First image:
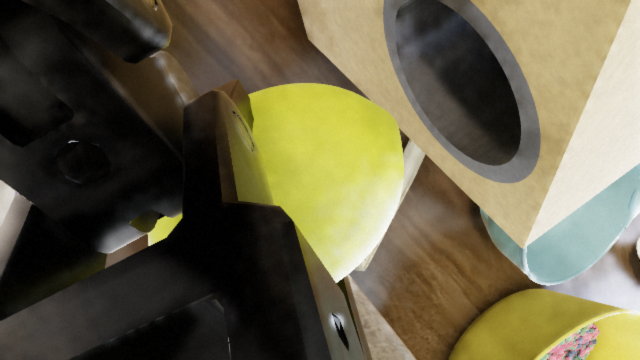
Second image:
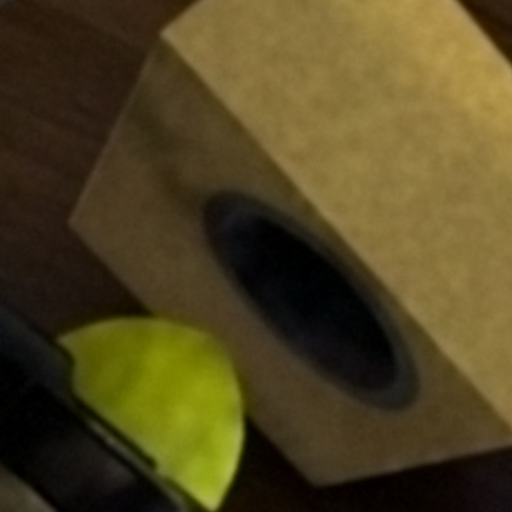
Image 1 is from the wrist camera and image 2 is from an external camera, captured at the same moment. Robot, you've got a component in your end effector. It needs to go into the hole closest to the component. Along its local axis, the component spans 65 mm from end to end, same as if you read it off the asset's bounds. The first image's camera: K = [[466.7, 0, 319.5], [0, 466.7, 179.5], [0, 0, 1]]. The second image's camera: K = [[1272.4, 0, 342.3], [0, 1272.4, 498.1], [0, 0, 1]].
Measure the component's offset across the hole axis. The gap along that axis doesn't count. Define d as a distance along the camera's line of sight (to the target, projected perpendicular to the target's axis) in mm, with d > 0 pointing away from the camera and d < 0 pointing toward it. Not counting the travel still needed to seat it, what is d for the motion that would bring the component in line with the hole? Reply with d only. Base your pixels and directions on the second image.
4.5
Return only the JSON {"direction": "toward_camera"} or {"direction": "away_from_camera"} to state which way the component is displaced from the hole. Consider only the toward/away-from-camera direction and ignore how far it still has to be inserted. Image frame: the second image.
{"direction": "toward_camera"}
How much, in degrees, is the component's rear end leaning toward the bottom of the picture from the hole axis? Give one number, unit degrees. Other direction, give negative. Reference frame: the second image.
1
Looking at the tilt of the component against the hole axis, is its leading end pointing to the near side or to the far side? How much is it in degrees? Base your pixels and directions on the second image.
1 degree to the near side
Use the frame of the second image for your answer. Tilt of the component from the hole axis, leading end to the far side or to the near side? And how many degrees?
1 degree to the near side
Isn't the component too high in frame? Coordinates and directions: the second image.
Yes
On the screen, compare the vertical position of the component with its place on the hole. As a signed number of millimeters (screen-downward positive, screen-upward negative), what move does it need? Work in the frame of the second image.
+7.1 mm
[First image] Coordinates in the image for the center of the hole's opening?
(450, 86)
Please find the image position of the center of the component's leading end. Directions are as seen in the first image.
(394, 120)
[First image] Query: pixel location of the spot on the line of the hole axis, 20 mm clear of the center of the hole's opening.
(388, 126)
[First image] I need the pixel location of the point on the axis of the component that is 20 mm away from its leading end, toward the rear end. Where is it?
(323, 166)
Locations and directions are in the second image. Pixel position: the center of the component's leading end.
(218, 342)
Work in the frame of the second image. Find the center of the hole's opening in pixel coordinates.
(307, 305)
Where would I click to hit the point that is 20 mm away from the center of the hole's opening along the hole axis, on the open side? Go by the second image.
(240, 370)
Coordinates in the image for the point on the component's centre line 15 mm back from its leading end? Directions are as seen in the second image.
(165, 395)
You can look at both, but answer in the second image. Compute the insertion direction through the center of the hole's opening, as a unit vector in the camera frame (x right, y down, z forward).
[0.66, -0.69, 0.28]
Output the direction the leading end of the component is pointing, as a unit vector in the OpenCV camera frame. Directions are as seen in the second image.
[0.66, -0.71, 0.26]
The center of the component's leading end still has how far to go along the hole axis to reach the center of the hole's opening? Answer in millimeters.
20.8 mm
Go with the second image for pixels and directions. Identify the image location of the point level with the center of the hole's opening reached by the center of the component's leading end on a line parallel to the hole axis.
(289, 274)
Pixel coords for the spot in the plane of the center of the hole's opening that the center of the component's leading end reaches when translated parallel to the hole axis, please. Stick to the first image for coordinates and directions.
(463, 75)
